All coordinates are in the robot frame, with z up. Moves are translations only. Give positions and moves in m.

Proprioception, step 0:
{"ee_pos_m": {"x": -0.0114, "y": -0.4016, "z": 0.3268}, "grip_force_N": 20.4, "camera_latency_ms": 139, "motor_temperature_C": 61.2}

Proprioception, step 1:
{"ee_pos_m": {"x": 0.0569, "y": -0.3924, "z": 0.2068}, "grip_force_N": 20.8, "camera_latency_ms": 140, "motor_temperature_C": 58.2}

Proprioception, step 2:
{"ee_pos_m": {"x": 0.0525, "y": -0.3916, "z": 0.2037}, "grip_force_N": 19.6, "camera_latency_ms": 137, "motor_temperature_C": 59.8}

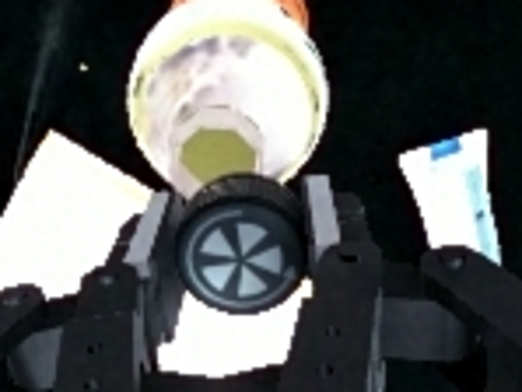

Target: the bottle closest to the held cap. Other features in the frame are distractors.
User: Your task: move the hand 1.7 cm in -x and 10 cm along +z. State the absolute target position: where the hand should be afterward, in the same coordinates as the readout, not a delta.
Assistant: {"x": 0.0355, "y": -0.3916, "z": 0.3037}
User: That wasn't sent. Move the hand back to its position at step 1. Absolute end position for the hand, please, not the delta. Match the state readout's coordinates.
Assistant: {"x": 0.0569, "y": -0.3924, "z": 0.2068}
